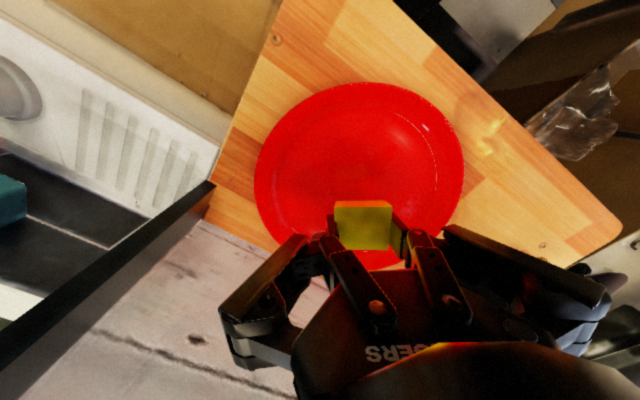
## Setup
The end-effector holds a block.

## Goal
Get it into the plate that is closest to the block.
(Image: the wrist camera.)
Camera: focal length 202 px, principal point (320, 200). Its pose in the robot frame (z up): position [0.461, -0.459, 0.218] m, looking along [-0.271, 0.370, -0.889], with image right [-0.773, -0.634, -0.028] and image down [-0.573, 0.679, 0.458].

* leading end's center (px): (360, 219)
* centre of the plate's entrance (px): (355, 199)
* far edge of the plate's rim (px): (374, 269)
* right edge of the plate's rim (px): (461, 171)
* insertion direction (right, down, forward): [0.03, -0.46, 0.89]
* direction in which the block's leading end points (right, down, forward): [0.12, -0.47, 0.87]
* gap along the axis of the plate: 1.20 cm
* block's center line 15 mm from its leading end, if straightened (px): (362, 230)
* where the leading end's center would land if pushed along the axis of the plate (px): (358, 212)
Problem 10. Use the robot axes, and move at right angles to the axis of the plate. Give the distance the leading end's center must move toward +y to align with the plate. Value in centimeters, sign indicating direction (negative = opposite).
-0.84
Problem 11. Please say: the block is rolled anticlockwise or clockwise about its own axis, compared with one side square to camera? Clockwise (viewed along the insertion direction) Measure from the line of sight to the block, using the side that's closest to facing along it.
clockwise
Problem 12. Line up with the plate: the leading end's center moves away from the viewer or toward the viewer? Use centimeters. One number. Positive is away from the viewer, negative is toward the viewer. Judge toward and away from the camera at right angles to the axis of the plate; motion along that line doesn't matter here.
-1.40
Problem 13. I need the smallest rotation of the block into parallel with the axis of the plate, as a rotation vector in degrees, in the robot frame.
[4, -3, 0]
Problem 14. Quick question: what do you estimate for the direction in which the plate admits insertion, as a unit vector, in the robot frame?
[0.00, 0.00, -1.00]
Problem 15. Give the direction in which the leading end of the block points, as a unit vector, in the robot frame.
[-0.06, -0.07, -1.00]
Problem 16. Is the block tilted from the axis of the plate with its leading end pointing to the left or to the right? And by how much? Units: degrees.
5° right
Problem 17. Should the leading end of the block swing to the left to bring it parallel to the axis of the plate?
yes
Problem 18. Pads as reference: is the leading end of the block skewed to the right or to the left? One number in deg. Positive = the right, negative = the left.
+8
